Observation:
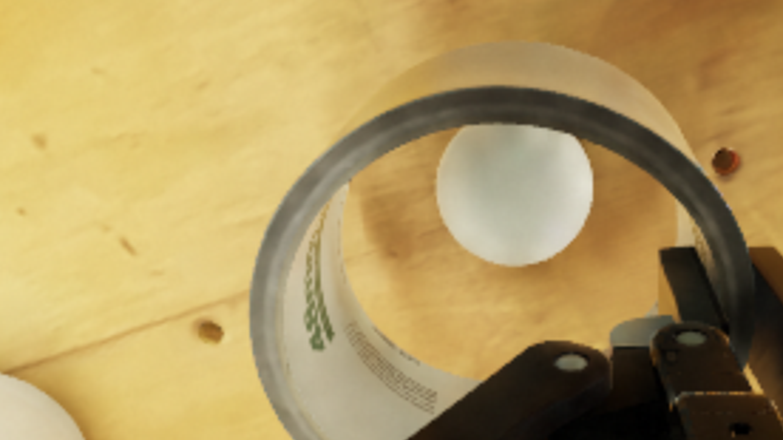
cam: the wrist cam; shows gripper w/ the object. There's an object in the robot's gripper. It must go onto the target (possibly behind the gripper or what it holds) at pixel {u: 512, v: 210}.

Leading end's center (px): (506, 234)
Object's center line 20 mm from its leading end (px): (503, 268)
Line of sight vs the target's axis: 17°
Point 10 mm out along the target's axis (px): (510, 223)
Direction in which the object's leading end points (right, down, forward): [0.00, -0.37, 0.93]
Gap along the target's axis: 2.6 mm
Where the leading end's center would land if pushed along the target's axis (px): (507, 230)
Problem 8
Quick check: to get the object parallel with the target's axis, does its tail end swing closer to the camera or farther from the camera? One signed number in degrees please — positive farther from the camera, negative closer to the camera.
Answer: -2
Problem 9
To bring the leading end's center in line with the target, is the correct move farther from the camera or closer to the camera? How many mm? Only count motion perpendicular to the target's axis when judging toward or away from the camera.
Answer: 5.2 mm closer
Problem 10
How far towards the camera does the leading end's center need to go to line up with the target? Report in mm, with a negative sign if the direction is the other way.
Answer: 5.2
